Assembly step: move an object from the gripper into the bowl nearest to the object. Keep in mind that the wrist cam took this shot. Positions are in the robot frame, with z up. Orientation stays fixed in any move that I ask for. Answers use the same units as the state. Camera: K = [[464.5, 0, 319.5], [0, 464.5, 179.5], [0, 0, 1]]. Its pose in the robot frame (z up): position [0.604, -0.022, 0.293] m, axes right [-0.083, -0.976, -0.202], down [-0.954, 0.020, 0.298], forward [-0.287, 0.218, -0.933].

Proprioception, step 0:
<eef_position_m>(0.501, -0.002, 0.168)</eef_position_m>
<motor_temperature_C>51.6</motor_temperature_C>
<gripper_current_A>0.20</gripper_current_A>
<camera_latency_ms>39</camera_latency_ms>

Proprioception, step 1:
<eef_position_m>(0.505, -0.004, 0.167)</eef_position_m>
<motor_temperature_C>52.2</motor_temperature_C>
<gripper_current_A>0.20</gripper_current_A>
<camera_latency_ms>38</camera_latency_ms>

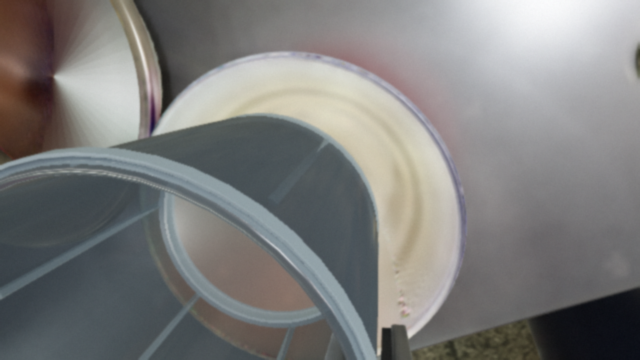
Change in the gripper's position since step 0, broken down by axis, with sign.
(0.004, -0.002, -0.001)

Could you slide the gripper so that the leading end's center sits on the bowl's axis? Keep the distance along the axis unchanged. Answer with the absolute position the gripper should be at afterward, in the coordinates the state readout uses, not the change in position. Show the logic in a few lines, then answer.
Now at (0.505, -0.004, 0.167)
Move by (-0.007, -0.010, 0.000)
x: 0.505 - 0.007 = 0.498
y: -0.004 - 0.010 = -0.014
z: 0.167 + 0.000 = 0.167
=> (0.498, -0.014, 0.167)
